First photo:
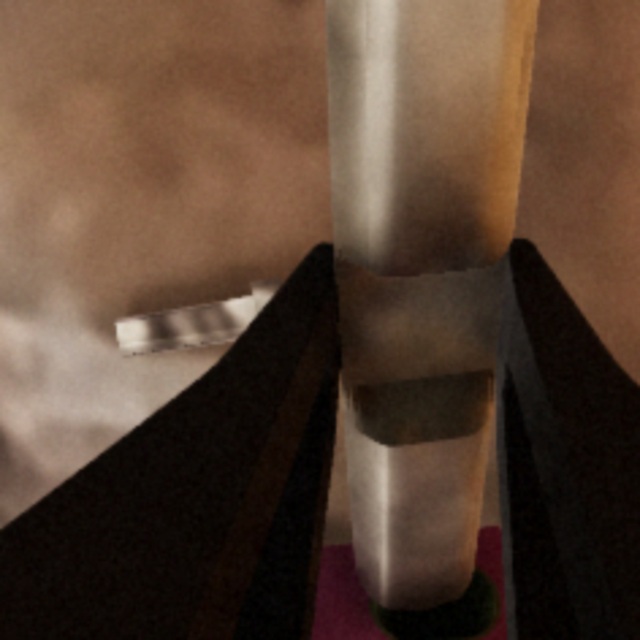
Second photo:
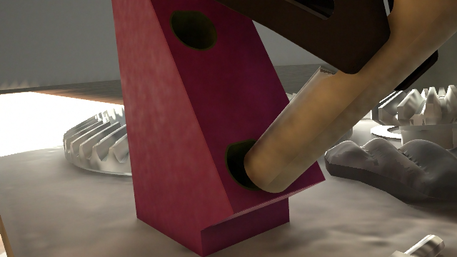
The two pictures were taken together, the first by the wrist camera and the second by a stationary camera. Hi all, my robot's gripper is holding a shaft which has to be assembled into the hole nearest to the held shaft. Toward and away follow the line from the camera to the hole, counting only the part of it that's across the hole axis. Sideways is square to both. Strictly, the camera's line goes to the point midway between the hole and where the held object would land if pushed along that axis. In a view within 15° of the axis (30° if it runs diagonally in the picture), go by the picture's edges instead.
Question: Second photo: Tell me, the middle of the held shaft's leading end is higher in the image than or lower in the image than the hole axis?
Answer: Lower
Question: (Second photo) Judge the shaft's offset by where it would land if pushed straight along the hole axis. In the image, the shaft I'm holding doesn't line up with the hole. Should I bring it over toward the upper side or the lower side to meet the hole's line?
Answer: upper
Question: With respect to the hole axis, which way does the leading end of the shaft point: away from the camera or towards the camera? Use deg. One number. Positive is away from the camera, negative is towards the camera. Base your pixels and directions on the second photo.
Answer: -5
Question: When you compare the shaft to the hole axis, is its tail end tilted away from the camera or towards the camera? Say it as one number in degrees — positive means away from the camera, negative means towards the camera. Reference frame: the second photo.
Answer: 5
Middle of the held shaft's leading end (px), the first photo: (414, 567)
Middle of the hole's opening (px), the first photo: (435, 601)
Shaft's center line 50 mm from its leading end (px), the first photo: (418, 391)
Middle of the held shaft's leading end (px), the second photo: (265, 171)
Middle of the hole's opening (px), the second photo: (249, 162)
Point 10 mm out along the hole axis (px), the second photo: (264, 153)
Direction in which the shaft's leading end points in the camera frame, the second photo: [-0.43, 0.59, 0.68]
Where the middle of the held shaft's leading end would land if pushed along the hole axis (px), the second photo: (260, 174)
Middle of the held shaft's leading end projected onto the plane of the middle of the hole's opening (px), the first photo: (414, 580)
